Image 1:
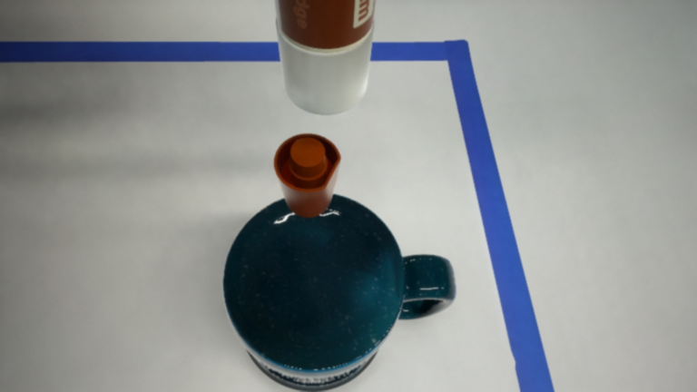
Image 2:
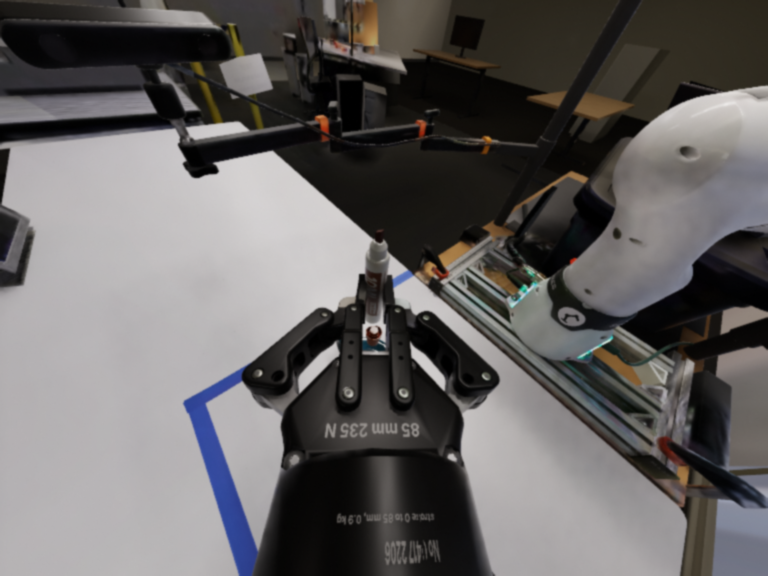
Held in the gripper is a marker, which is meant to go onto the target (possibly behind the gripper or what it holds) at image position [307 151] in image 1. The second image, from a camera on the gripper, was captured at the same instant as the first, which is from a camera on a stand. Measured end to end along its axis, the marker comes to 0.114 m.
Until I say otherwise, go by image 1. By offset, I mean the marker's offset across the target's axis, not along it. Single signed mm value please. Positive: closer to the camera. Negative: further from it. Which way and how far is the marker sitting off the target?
-1.4
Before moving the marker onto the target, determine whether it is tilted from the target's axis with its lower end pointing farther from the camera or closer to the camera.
Closer
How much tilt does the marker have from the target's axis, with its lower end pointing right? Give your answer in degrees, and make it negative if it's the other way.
+1.9
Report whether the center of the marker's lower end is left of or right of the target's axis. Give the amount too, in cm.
0.38 cm right
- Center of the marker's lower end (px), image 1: (325, 82)
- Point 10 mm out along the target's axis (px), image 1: (307, 130)
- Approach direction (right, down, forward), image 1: [-0.08, 0.43, 0.90]
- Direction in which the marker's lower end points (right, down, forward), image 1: [-0.05, 0.48, 0.88]
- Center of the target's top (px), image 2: (374, 330)
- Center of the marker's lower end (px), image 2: (372, 316)
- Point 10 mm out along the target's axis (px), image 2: (374, 325)
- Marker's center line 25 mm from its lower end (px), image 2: (373, 303)
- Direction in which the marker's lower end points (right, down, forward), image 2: [-0.08, 0.57, 0.82]
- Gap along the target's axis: 2.61 cm
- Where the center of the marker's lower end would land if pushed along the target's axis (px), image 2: (371, 328)
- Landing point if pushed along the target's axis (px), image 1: (322, 147)
